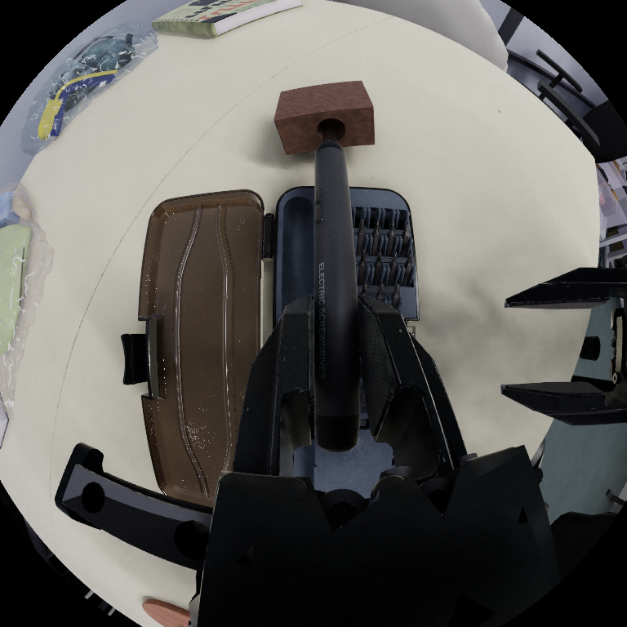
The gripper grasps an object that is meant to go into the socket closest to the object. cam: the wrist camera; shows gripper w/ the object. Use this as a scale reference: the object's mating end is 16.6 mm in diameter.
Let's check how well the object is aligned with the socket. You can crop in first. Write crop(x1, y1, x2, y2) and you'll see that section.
crop(280, 100, 390, 210)
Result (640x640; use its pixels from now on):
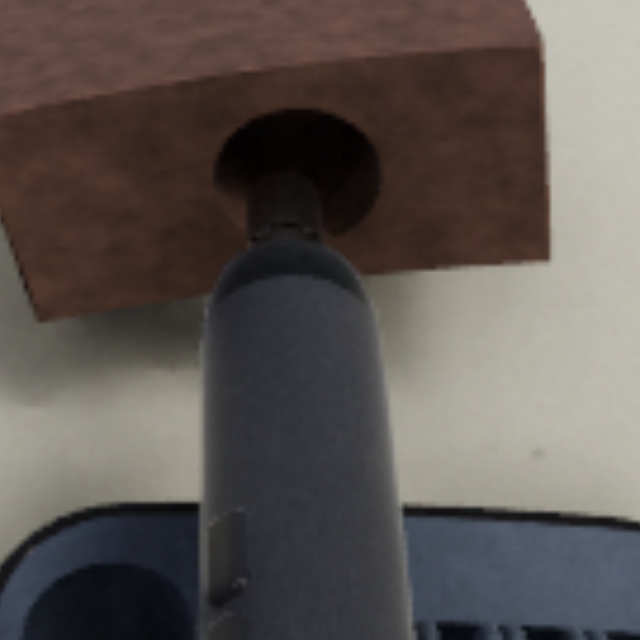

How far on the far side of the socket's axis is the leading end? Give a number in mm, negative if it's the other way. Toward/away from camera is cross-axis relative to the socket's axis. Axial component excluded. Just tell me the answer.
-1

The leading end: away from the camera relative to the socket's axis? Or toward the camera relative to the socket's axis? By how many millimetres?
Toward, 1 mm

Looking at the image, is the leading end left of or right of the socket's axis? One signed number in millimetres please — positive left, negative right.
2

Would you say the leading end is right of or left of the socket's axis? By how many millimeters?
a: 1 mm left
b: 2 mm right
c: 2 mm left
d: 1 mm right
c

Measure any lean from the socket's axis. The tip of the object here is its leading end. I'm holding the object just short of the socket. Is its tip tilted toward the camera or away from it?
Toward the camera.

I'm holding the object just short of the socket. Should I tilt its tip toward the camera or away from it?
Away from the camera.

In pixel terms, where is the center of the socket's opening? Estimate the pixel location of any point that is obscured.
(298, 178)

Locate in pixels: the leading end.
(282, 197)

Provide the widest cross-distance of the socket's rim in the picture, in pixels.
169 px

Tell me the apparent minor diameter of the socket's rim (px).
135 px

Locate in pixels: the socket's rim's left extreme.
(212, 185)

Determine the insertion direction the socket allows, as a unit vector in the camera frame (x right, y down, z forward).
[-0.01, -0.95, 0.30]

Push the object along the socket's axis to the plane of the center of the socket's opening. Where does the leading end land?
(280, 174)

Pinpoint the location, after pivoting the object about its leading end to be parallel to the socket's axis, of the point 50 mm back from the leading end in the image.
(310, 517)

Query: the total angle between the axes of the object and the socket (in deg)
3.0°
